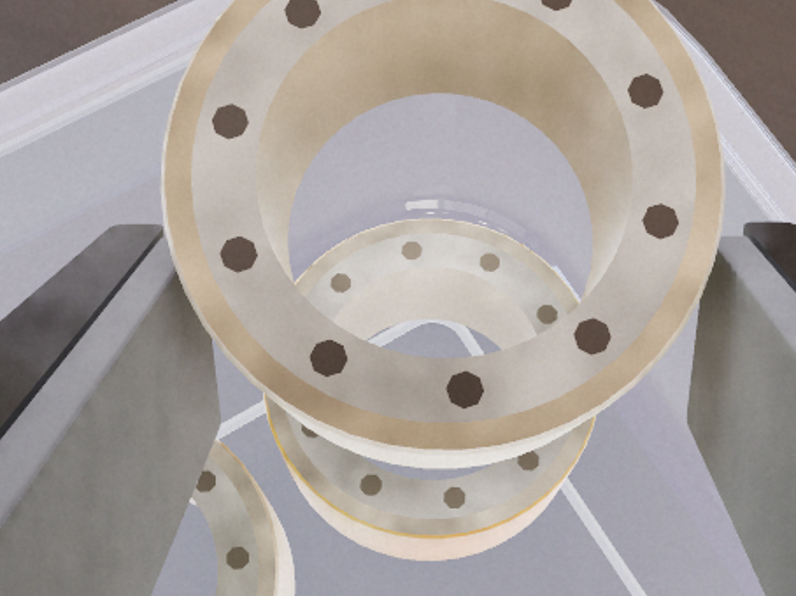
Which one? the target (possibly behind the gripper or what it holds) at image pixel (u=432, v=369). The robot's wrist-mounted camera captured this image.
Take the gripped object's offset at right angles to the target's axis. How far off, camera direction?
0.7 mm too far from the camera.
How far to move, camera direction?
0.7 mm toward the camera.
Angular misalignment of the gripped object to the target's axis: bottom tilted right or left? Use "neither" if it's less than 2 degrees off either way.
neither
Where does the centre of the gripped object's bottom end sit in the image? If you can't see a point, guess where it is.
x=440, y=239
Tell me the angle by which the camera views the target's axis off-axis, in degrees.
19
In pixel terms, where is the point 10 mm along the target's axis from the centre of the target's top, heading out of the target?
x=434, y=340
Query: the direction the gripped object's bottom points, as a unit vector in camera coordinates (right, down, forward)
[-0.03, 0.12, 0.99]
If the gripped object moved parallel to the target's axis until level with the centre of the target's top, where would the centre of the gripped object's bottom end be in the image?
x=432, y=363
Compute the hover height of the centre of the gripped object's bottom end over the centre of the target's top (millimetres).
33.7
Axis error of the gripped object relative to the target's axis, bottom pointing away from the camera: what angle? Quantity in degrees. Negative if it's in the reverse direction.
+10
